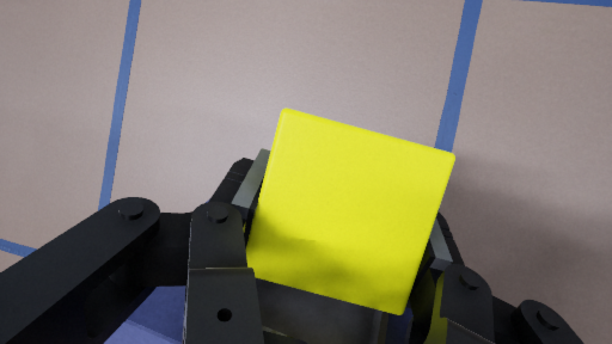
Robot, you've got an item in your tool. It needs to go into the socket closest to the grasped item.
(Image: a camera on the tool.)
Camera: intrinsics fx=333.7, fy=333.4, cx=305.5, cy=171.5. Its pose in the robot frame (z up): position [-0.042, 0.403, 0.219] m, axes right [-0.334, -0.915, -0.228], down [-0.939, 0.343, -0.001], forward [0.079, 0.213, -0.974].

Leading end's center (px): (319, 261)
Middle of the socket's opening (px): (315, 276)
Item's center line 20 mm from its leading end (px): (334, 209)
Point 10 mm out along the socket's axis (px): (318, 257)
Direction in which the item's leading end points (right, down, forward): [-0.26, 0.96, 0.14]
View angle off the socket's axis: 43.9°
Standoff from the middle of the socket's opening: 13.2 mm
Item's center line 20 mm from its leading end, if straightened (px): (328, 217)
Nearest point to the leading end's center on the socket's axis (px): (319, 251)
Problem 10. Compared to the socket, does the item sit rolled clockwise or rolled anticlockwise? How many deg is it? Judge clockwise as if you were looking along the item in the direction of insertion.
Anticlockwise, 13.6°
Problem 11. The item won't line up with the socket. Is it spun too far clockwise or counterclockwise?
It's spun 13.6° too far counterclockwise.
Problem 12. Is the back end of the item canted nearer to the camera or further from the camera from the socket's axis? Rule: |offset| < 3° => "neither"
Further
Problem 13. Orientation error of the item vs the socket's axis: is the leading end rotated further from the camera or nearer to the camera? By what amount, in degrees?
Nearer, 21.6°
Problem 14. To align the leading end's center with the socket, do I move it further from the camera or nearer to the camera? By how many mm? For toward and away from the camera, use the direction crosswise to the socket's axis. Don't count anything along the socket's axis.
Further, 5.4 mm
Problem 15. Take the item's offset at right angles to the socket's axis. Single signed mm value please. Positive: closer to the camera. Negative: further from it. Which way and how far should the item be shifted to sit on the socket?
-5.4
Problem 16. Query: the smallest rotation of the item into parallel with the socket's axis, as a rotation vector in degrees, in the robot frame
[-13, -18, 2]
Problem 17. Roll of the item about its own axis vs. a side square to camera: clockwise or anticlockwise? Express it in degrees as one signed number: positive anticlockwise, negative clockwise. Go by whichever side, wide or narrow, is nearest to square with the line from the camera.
7.6
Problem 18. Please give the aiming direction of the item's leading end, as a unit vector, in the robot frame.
[-0.80, 0.60, -0.08]
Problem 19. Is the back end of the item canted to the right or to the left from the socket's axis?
Right
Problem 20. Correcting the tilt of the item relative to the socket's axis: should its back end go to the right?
No
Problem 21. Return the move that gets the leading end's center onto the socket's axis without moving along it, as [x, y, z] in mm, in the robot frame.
[2.8, -0.1, -4.7]
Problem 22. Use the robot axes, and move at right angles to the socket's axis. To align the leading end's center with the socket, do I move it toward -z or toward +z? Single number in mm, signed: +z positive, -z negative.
-4.7
